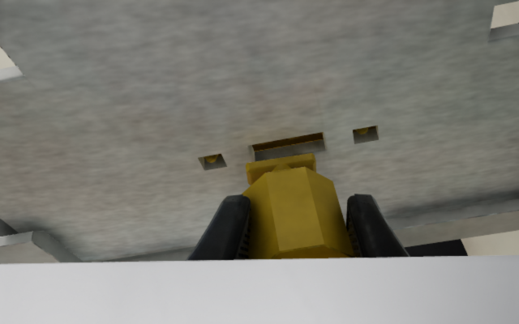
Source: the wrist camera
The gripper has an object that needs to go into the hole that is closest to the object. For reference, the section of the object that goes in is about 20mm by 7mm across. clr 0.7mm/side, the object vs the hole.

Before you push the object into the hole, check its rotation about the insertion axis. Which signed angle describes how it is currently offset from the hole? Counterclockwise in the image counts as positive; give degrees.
-8.1°

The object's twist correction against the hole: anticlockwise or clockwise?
The twist correction is anticlockwise.

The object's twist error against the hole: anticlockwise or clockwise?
The twist error is clockwise.

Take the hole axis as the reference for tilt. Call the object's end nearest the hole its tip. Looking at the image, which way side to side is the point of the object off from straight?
Left

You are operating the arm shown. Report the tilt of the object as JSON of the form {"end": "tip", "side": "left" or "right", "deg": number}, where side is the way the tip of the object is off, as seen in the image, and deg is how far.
{"end": "tip", "side": "left", "deg": 4.3}

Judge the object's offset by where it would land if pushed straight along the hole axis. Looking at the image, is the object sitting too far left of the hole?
Yes

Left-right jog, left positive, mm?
-3 mm

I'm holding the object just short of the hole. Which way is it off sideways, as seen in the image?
Left.

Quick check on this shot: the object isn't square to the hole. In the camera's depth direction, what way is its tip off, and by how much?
Away from the camera, 8.6°

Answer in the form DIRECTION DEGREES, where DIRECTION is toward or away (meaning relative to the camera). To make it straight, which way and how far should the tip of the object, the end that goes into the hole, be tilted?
toward 8.6

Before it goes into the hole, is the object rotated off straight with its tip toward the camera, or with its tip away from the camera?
It's rotated with its tip away from the camera.
